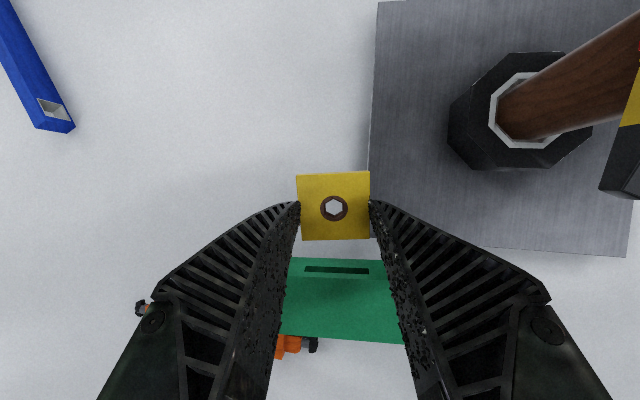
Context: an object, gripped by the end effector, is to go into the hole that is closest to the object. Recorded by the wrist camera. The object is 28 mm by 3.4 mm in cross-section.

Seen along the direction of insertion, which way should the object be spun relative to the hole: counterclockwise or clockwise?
It should be spun clockwise.

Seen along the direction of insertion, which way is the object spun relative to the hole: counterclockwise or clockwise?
It's spun counterclockwise.

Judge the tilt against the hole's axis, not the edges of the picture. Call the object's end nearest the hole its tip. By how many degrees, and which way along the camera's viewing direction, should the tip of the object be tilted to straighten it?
3° away from the camera
